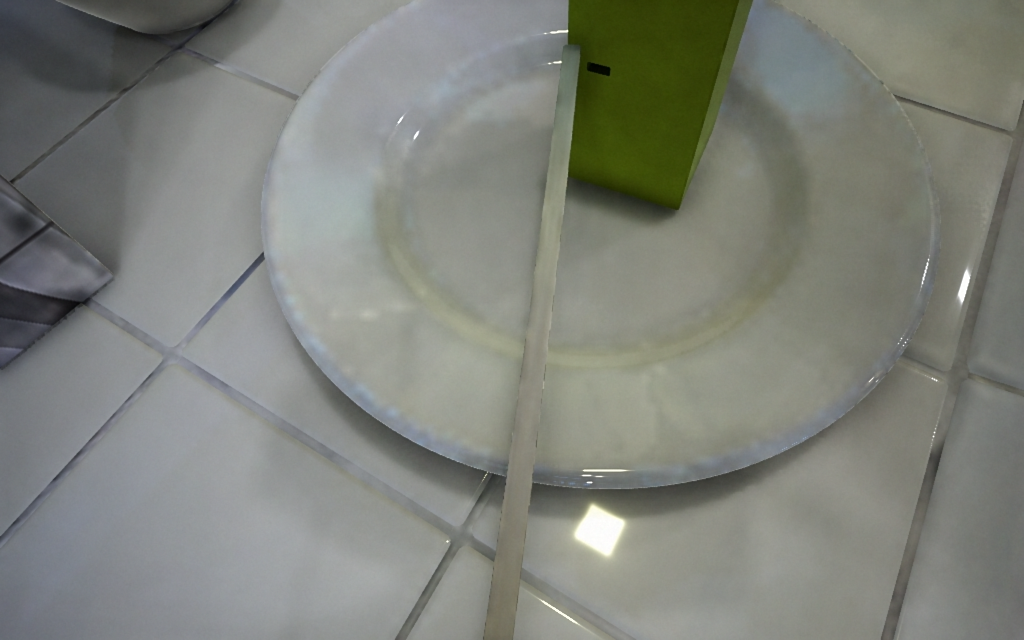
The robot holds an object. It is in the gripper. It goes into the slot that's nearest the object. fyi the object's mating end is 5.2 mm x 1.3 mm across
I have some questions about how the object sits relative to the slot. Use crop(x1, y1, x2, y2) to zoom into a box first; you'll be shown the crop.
crop(480, 0, 610, 130)
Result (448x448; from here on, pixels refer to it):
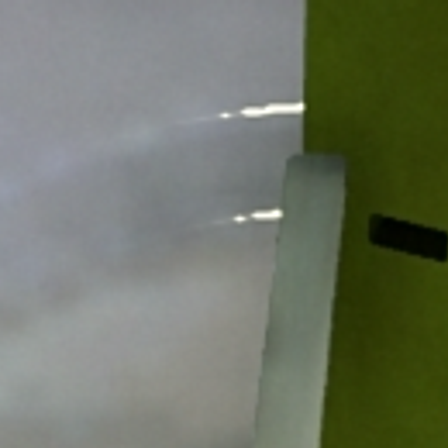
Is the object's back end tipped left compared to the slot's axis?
No
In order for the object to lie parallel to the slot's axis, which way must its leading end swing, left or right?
Right
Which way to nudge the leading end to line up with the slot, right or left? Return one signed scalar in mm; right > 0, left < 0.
9
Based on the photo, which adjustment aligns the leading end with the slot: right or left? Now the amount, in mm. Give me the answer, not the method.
Right, 9 mm
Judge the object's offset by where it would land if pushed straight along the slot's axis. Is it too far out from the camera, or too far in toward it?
Too far in toward the camera, 2 mm.
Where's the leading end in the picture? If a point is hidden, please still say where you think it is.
[317, 160]
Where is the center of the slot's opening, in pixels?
[408, 238]
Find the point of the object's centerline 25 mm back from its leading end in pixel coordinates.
[287, 392]
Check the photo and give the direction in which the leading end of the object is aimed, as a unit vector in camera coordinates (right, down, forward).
[0.13, -0.89, 0.44]
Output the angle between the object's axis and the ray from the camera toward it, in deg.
38°
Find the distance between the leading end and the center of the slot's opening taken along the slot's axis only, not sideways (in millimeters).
1 mm
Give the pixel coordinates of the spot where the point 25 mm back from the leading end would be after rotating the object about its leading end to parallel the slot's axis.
[186, 369]
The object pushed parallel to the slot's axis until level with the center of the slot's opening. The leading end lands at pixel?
[324, 150]
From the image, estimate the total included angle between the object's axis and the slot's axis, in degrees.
18°
